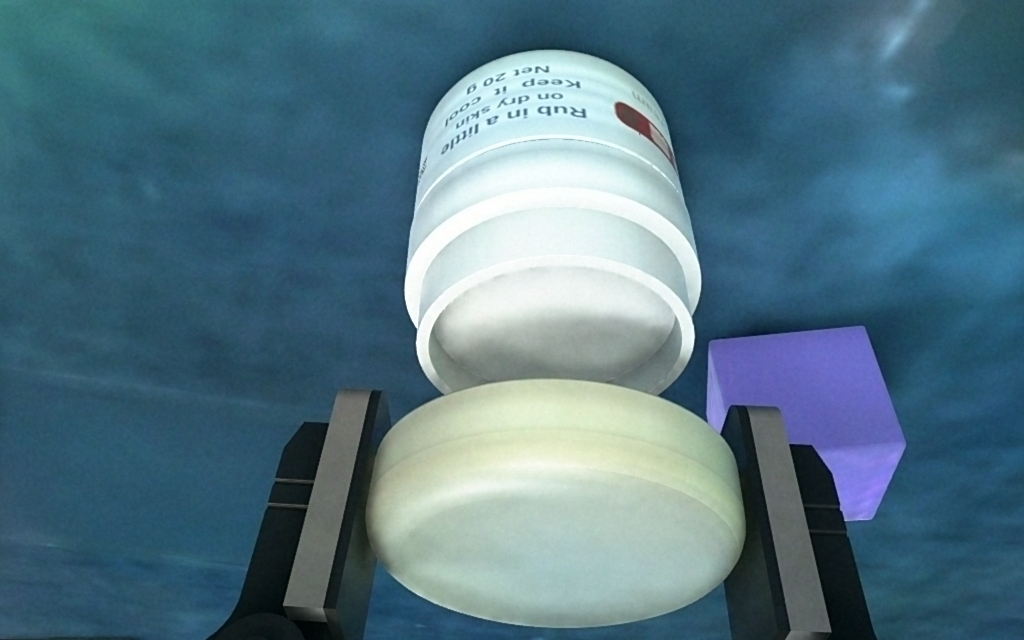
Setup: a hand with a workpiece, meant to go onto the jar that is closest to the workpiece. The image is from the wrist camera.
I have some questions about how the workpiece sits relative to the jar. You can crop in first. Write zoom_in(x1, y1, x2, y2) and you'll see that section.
zoom_in(180, 30, 790, 640)
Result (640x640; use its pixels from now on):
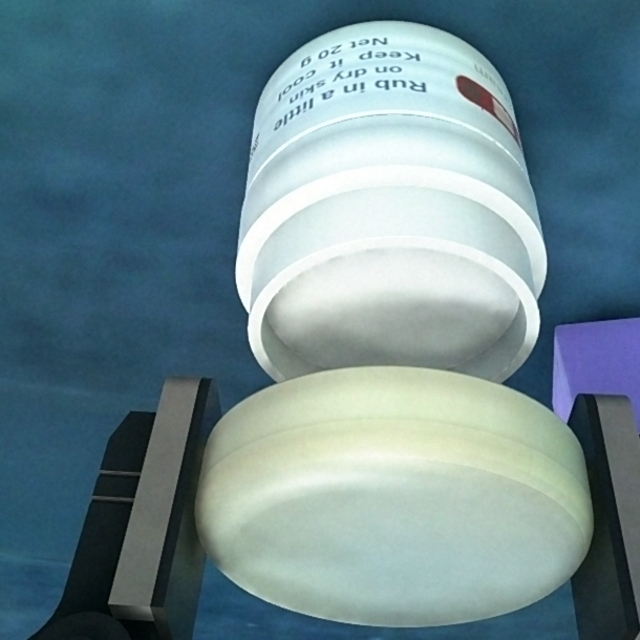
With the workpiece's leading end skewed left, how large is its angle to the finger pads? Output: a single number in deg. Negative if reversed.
0
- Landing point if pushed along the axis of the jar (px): [388, 373]
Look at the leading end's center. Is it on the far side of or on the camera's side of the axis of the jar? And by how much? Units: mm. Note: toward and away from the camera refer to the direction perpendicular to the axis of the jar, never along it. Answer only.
9 mm to the far side
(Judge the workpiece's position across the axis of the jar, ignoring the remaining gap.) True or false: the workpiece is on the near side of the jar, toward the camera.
False
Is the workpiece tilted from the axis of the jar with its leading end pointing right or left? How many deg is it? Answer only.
3 degrees right
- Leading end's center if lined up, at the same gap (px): [398, 440]
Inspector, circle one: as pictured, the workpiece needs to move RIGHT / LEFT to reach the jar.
Right
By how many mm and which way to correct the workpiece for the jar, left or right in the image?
1 mm right
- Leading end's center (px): [392, 473]
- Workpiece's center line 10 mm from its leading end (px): [391, 537]
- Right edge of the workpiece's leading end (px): [583, 476]
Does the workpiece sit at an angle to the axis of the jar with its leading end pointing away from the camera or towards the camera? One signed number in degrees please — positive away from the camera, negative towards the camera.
1
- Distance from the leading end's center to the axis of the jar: 9 mm
